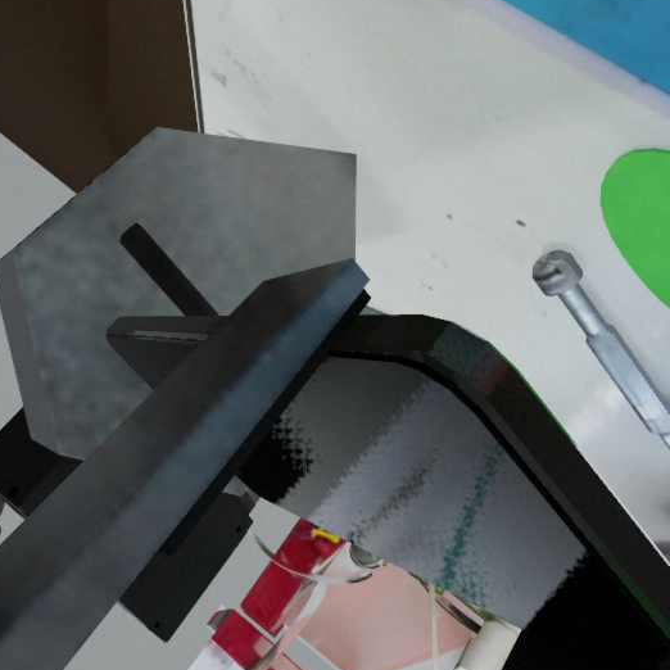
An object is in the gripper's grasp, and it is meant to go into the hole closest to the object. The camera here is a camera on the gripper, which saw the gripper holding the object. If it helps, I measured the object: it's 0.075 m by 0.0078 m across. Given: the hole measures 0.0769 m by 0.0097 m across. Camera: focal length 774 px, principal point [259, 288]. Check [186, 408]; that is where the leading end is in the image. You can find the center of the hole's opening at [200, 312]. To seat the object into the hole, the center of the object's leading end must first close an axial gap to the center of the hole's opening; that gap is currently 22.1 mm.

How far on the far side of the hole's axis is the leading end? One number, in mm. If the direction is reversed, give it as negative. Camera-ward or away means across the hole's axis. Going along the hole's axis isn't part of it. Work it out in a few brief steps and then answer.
Leading end at [186, 408], hole at [200, 312]
Gap along the axis ≈ 22.1 mm
Pushed straight in, it lands at [163, 404]
Its miss has a component of 33.8 px toward the camera
Scale that way ≈ 2.72 px/mm
Offset = 33.8 / 2.72 = 12.4 mm
Answer: -12.4
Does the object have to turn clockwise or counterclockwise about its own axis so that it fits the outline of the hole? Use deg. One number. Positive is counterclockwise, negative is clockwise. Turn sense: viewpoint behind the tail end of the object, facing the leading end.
-1
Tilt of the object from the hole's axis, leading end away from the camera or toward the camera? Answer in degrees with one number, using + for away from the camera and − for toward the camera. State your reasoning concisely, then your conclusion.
If it were straight, the object would be seen about 21° from end-on
It's seen about 20° from end-on
Its tail end leans 21 - 20 = 1° toward the camera, so its leading end points away from the camera
Answer: 1
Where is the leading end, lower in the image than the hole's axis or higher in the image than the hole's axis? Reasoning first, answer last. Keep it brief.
Leading end at [186, 408], hole at [200, 312]
Gap along the axis ≈ 22.1 mm
Pushed straight in, it lands at [163, 404]
Its miss has a component of 92.0 px down in the image
Scale that way ≈ 2.9 px/mm
Offset = 92.0 / 2.9 = 31.7 mm
Answer: Lower
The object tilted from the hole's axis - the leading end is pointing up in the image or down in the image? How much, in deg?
Up, 2 degrees
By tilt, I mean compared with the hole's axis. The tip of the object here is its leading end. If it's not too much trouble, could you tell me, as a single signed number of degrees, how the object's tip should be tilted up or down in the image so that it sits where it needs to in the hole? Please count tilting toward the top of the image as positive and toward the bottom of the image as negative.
-2°
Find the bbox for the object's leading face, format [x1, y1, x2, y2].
[109, 327, 260, 482]
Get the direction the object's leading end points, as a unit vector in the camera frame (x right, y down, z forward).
[-0.42, 0.03, 0.91]
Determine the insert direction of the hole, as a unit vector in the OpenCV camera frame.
[-0.44, 0.07, 0.90]
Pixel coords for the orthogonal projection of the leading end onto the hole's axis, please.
[225, 309]
